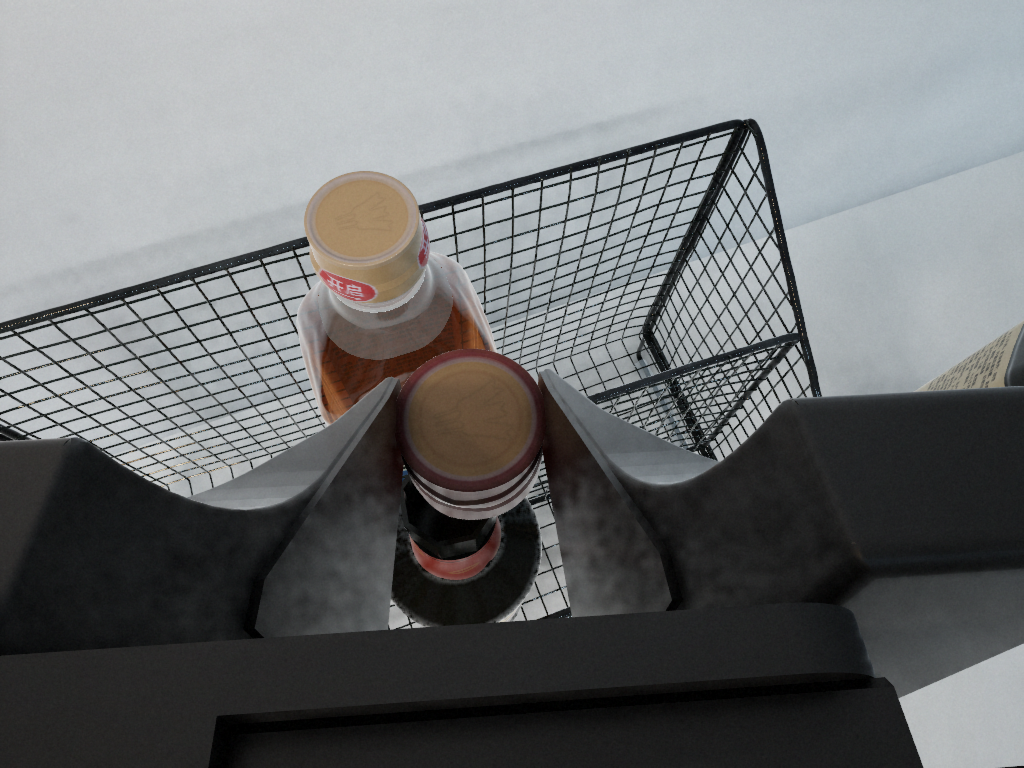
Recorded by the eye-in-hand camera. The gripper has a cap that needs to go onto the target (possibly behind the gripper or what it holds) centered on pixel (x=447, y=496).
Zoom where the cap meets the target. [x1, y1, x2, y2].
[350, 360, 600, 610]
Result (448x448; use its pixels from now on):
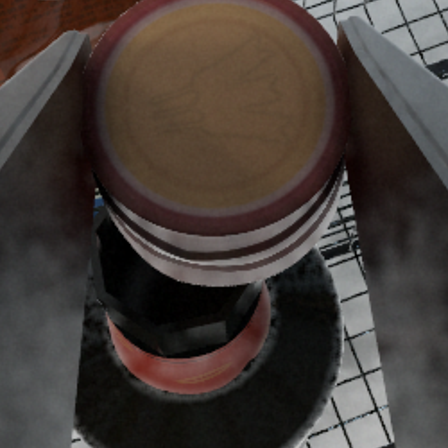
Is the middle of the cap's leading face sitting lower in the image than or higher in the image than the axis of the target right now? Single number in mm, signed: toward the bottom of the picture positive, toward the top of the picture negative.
-4.0
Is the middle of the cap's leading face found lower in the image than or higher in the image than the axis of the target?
higher
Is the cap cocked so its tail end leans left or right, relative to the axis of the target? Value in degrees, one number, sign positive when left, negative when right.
1
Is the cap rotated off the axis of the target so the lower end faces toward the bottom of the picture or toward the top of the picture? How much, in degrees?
down, 2°
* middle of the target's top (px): (174, 244)
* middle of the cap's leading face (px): (223, 170)
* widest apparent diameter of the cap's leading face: 240 px
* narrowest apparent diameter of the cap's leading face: 227 px
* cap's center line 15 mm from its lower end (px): (218, 130)
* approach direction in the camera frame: [-0.03, 0.38, 0.92]
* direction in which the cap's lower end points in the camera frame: [-0.01, 0.42, 0.91]
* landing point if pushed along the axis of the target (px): (227, 219)
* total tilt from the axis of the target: 2°
